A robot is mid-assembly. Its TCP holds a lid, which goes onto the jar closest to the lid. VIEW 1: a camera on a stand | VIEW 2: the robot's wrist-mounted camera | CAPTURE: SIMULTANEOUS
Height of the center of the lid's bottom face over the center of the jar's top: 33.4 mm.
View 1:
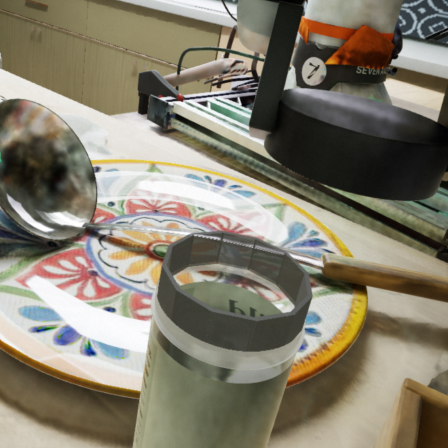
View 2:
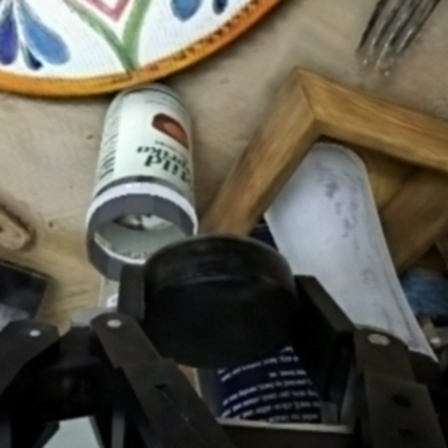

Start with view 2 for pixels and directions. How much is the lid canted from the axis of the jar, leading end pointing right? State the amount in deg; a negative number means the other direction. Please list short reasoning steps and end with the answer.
Leading end at [213, 287]
10 mm back along its center line: [215, 311]
If it were straight, that would be at [215, 311]
The difference has a component of 0.5 px right
At about 3.18 px/mm, that's 0.5 / 3.18 = 0.2 mm
Its tail end leans asin(0.2 / 10) = 1° that way, so its leading end points left
Answer: -1

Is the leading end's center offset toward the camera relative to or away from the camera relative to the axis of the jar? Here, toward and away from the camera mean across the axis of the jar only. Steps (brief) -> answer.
View 2: leading end at [213, 287], jar at [140, 252]
View 1: leading end at [347, 162], jar at [237, 269]
Let g be the gap along the axis, d the offset away from view 2's camera, and s the offset to the right in view 2
s ≈ 26.7 mm
In view 2 it looks 10.3 mm out along the axis: 0.73 g + 0.68 d - 0.06 s = 10.3
In view 1 it looks 39.3 mm out along the axis: 0.84 g - 0.53 d + 0.05 s = 39.3
Solving: g = 33.5 mm, d = -18.5 mm
Answer: toward

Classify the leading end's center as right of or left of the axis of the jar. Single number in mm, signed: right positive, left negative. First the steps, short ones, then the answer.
Leading end at [213, 287], jar at [140, 252]
Gap along the axis ≈ 33.4 mm
Pushed straight on, it lands at [207, 219]
Its miss has a component of 67.4 px right
Scale that way ≈ 2.53 px/mm
Offset = 67.4 / 2.53 = 26.6 mm
Answer: +26.6

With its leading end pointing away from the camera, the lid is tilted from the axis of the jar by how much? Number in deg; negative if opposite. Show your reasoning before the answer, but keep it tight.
Leading end at [213, 287]
10 mm back along its center line: [215, 311]
If it were straight, that would be at [215, 311]
The difference has a component of 0.0 px away from the camera
At about 1.93 px/mm, that's 0.0 / 1.93 = 0.0 mm
Its tail end leans asin(0.0 / 10) = 0° that way
Answer: 0
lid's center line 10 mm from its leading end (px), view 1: [357, 131]
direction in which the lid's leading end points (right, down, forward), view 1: [-0.17, 0.89, 0.41]
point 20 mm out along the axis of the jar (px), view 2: [138, 290]
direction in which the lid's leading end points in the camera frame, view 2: [0.06, -0.66, 0.75]
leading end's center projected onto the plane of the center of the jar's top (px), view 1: [318, 255]

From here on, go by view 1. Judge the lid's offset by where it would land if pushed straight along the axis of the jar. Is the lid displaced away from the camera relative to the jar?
Yes
